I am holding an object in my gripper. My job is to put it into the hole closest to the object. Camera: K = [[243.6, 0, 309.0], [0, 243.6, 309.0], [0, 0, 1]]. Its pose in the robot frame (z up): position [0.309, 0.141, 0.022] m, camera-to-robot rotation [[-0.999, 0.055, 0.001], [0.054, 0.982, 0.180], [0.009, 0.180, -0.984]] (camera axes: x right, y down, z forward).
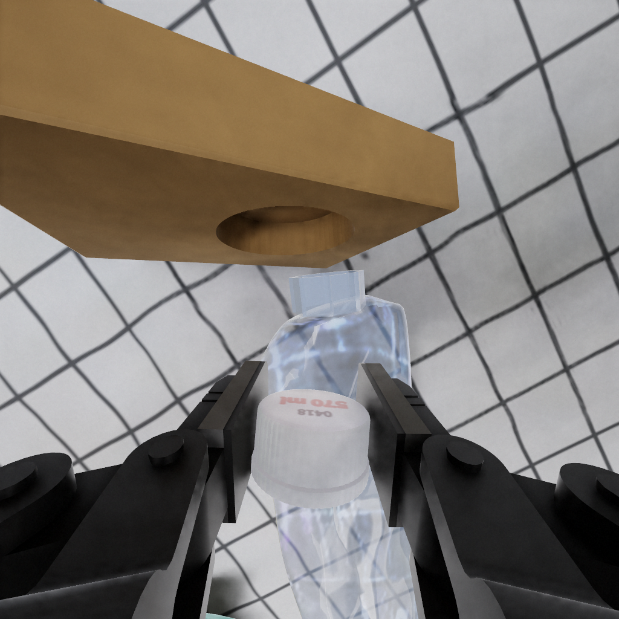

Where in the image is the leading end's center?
[314, 404]
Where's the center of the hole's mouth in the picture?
[287, 237]
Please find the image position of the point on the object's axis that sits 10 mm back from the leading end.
[311, 440]
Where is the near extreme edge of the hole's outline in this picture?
[281, 206]
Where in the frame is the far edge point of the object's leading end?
[311, 388]
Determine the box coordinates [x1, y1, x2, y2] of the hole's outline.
[216, 206, 354, 255]
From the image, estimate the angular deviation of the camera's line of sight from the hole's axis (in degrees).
71
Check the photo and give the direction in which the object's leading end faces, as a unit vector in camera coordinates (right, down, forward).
[0.08, -1.00, 0.03]
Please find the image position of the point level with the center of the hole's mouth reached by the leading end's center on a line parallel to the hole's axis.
[305, 250]
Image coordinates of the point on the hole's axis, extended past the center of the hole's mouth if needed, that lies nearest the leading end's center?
[296, 423]
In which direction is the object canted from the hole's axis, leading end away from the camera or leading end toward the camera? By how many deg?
1 degree toward
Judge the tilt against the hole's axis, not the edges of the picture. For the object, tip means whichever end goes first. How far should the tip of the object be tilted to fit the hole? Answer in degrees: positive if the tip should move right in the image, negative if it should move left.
-8°
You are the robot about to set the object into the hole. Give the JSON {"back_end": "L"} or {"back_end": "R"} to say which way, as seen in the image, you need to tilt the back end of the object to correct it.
{"back_end": "R"}
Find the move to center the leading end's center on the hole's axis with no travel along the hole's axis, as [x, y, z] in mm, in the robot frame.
[4.2, -2.6, 11.6]
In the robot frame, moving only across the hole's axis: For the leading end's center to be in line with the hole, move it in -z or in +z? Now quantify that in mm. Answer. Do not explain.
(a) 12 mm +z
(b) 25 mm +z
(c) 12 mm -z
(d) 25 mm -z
a
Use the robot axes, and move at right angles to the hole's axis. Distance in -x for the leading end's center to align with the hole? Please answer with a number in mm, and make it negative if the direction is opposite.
-4
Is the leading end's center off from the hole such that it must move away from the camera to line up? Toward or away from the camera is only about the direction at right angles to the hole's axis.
no
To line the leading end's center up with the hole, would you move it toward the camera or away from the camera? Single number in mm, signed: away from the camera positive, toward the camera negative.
-12
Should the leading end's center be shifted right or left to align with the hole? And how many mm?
5 mm left
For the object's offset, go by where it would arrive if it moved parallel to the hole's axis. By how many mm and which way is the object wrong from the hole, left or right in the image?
5 mm right
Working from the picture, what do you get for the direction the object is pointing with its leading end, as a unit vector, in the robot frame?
[-0.14, -0.97, -0.21]
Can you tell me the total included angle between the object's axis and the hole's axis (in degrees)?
8
